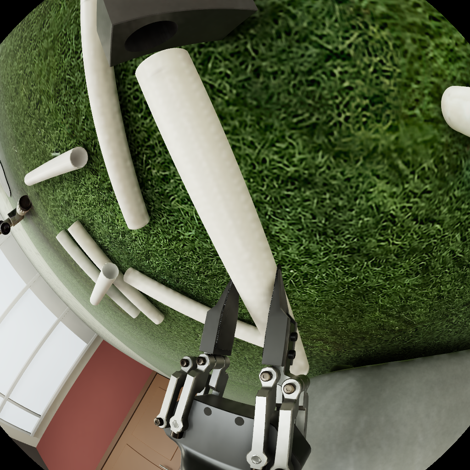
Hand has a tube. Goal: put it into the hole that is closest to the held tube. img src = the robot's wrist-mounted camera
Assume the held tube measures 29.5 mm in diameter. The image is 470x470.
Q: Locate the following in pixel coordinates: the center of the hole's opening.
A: (151, 36)

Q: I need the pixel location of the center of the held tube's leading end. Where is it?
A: (161, 64)

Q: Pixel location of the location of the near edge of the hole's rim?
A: (146, 25)

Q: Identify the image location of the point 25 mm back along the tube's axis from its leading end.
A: (178, 101)

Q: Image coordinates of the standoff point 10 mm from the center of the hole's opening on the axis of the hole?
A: (156, 50)

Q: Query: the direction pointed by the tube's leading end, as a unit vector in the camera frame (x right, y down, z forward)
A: [-0.37, -0.84, -0.40]

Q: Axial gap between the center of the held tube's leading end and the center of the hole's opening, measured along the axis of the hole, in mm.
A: 19.9 mm

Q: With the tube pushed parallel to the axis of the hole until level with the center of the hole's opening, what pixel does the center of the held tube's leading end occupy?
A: (150, 36)

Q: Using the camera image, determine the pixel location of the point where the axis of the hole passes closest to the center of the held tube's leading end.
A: (162, 64)

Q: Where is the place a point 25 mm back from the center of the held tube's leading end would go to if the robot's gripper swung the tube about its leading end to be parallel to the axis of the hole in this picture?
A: (178, 102)

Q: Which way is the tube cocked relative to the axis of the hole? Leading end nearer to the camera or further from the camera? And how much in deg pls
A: 6° further

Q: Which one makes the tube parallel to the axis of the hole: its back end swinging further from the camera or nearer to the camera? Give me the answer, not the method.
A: further
